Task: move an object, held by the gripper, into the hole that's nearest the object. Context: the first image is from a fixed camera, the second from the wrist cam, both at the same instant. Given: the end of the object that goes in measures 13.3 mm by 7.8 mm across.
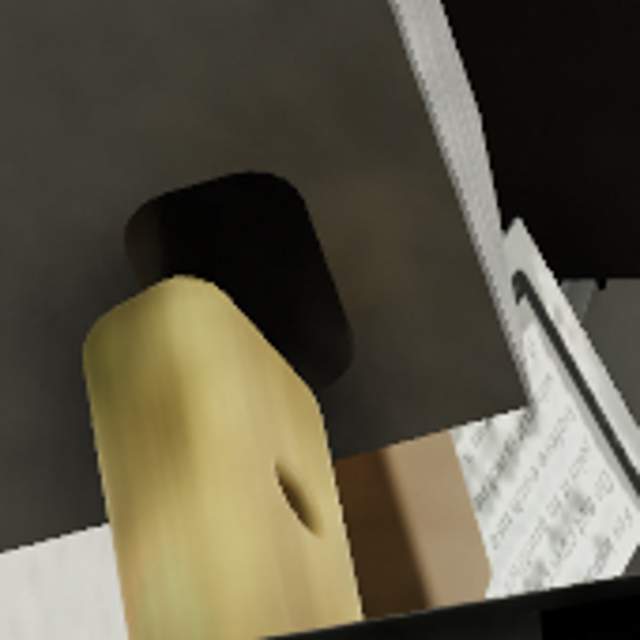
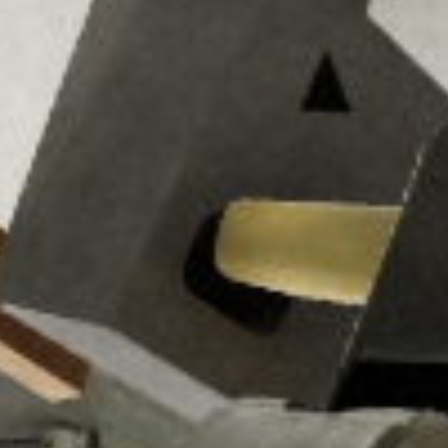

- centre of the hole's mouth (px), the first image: x=240, y=293
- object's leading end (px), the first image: x=195, y=352
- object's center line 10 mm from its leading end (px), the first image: x=221, y=493
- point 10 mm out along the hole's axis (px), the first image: x=259, y=426
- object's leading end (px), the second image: x=257, y=247
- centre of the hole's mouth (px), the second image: x=242, y=276
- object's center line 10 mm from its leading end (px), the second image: x=322, y=253
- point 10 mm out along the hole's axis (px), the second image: x=310, y=285
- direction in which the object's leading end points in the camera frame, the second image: [-0.69, 0.06, 0.72]
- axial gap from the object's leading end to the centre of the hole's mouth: 1.9 mm
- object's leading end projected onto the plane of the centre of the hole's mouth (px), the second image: x=245, y=245
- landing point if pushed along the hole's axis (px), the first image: x=192, y=327
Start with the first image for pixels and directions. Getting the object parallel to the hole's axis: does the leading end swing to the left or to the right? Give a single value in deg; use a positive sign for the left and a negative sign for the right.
-2
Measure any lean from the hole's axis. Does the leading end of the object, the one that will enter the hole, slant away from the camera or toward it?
toward
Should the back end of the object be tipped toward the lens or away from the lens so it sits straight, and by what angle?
Toward the lens, 3°
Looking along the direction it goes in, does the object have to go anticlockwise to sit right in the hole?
No
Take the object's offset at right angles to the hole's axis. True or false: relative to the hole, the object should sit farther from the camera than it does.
False
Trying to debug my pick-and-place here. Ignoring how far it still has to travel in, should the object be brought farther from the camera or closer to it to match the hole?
Closer
